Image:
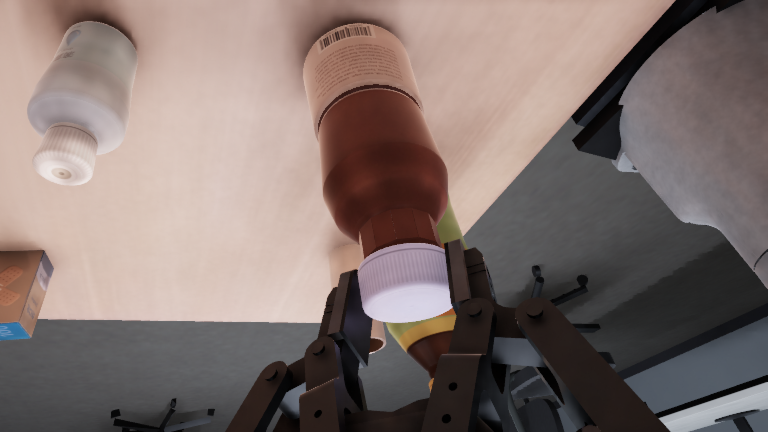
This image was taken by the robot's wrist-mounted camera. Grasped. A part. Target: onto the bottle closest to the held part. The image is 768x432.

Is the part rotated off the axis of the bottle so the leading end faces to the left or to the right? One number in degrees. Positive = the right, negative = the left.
+3.6

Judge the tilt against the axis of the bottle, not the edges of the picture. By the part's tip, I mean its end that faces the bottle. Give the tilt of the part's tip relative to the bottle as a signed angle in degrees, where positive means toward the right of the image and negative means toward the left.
+3.6°

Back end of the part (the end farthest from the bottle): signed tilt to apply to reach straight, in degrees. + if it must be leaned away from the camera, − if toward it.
-2.5°

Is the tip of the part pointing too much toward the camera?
Yes

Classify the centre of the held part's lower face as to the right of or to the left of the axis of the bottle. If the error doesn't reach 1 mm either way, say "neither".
neither

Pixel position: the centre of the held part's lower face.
(404, 265)

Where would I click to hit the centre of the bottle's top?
(403, 260)

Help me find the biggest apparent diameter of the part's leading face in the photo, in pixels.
95

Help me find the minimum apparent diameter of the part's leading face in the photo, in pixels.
43

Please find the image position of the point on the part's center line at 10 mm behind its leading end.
(407, 286)

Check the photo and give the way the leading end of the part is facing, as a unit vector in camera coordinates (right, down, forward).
[-0.11, -0.83, 0.55]

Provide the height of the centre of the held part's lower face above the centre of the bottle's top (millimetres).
2.5

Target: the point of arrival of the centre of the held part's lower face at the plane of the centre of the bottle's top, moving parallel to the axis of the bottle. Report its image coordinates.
(403, 260)

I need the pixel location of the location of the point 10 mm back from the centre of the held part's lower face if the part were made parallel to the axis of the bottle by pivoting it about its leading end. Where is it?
(409, 285)
